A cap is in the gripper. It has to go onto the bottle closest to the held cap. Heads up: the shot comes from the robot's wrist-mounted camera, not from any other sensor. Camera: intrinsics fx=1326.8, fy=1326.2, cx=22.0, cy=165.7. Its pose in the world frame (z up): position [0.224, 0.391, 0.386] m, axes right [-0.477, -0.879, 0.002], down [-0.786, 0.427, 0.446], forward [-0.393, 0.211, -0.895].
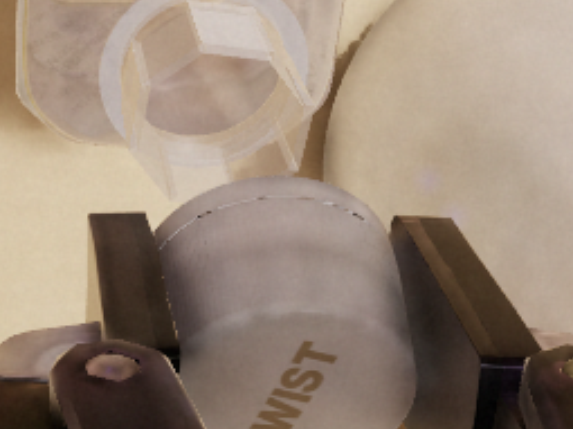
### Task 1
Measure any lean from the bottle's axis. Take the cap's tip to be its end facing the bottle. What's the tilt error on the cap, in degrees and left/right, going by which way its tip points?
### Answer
5° right
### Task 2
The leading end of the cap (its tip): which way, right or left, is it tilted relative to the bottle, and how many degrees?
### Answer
Right, 5°
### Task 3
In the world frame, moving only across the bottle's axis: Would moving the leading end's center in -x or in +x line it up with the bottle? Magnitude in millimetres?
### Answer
8 mm +x
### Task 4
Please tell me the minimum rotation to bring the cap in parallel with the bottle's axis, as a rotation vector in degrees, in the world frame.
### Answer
[6, 10, 0]
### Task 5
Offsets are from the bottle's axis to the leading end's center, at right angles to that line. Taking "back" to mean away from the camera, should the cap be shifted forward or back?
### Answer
forward
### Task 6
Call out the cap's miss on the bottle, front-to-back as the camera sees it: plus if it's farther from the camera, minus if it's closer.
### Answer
+8 mm
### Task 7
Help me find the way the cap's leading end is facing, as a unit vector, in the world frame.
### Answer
[0.17, -0.11, -0.98]
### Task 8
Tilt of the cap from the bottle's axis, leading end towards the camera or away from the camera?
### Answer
towards
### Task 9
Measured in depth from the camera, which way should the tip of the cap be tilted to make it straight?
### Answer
Away from the camera
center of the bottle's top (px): (220, 129)
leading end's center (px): (264, 273)
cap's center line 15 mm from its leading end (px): (280, 360)
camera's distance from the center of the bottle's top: 19.1 cm
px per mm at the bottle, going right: 7.1
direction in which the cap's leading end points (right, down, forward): [0.01, -0.62, 0.79]
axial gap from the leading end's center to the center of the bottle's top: 27 mm
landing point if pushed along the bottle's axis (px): (233, 178)
